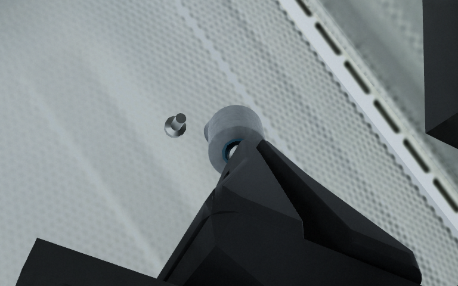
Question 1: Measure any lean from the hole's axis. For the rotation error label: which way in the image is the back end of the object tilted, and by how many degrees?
Right, 15°
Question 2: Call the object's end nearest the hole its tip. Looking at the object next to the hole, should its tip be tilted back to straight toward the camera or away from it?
Its tip should be tilted back toward the camera.
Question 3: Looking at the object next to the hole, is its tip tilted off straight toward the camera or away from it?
Its tip is tilted off away from the camera.
